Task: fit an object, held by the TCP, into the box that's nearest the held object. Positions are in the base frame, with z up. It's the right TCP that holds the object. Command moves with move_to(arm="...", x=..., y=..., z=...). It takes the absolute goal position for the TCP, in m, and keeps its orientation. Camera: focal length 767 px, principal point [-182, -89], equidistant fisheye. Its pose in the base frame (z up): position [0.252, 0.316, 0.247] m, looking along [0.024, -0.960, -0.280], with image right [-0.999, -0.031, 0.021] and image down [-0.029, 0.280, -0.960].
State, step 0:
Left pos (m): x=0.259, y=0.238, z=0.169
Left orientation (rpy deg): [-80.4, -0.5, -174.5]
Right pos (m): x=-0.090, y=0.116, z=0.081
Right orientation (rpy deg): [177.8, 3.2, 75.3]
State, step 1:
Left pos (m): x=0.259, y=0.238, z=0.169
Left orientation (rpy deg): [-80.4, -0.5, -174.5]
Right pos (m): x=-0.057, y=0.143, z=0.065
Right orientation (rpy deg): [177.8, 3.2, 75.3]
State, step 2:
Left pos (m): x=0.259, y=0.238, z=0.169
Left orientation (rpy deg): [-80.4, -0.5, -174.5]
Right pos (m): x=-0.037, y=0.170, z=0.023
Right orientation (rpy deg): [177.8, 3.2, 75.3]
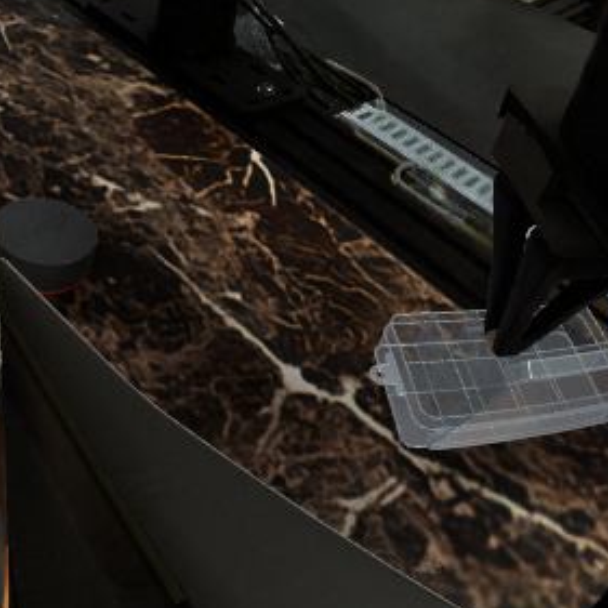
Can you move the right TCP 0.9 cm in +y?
move_to(arm="right", x=-0.037, y=0.179, z=0.023)
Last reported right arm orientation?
[177.8, 3.2, 75.3]
